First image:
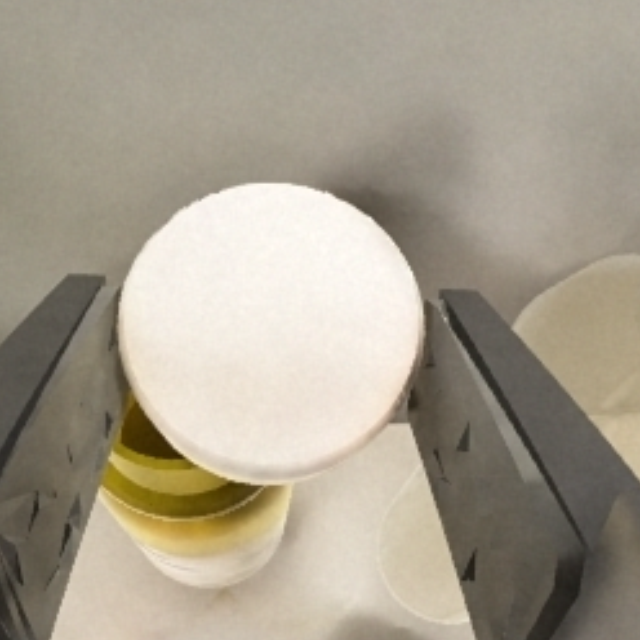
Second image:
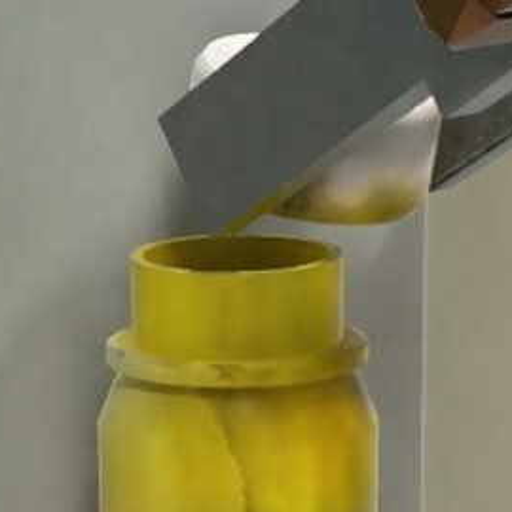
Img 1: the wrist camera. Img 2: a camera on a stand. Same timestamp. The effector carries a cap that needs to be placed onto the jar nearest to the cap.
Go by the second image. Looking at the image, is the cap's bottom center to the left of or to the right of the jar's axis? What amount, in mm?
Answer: right, 7.9 mm
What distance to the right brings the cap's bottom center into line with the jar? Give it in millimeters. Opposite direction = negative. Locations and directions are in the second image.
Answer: -7.9
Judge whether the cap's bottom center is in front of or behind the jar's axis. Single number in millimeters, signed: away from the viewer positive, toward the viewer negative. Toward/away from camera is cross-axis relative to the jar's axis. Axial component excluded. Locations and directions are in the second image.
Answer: 8.9
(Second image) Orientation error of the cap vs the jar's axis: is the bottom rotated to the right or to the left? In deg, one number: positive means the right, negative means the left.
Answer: -11
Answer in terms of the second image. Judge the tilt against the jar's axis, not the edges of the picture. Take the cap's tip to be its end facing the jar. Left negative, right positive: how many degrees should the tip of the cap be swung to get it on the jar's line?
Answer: 11°
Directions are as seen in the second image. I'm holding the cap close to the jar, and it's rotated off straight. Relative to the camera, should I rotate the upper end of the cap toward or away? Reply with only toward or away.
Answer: away
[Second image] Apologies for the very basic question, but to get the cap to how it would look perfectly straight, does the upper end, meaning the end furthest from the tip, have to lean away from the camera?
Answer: Yes
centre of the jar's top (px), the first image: [175, 374]
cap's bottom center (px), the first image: [269, 351]
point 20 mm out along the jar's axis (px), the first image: [155, 284]
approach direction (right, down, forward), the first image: [-0.02, 0.55, 0.84]
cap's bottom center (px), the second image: [300, 180]
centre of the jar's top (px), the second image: [236, 253]
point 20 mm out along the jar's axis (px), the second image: [235, 87]
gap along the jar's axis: 7.3 mm
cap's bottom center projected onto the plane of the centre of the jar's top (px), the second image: [300, 238]
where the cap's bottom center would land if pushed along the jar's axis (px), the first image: [267, 379]
